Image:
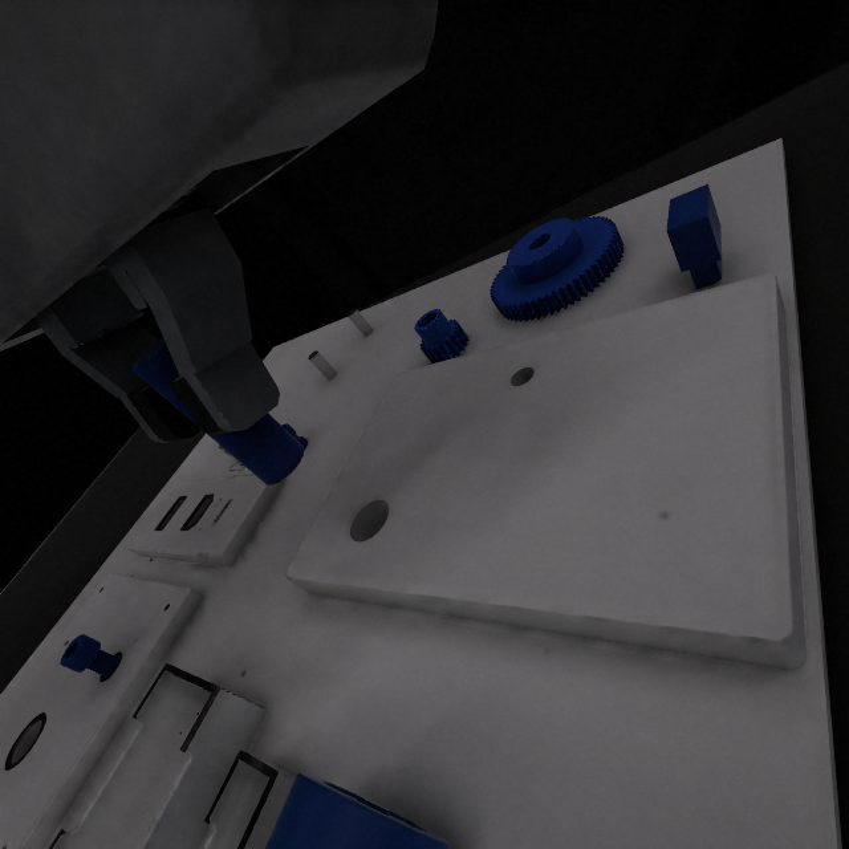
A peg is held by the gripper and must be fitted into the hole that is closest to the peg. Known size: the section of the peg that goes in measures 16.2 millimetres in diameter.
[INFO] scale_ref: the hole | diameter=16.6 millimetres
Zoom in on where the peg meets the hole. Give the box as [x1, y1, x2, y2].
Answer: [120, 290, 450, 620]
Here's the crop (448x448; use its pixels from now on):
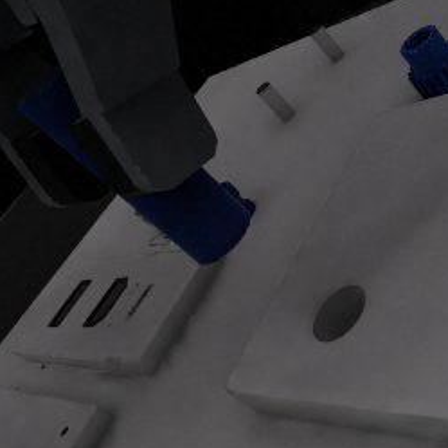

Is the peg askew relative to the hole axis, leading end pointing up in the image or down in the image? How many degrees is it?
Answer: 1.5° down

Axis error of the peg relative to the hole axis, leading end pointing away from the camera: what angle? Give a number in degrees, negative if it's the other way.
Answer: 0.0

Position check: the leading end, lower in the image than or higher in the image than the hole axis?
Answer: lower

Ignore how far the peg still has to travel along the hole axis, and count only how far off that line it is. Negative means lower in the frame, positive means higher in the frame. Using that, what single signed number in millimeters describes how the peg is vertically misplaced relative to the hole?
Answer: -4.6 mm

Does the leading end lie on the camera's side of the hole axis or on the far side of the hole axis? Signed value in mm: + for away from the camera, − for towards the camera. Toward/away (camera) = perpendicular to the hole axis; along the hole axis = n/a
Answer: 3.9

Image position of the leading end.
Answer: (224, 238)

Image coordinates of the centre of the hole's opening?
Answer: (338, 312)

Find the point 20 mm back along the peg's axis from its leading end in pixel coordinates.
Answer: (161, 180)

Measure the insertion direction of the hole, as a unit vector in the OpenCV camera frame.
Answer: [0.56, 0.65, 0.51]

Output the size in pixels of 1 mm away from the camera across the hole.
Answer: 2.2

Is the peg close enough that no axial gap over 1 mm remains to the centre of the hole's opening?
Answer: no

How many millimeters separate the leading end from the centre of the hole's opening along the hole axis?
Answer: 35.0 mm

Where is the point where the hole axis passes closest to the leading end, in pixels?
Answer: (243, 227)

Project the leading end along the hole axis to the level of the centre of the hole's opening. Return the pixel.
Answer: (320, 320)
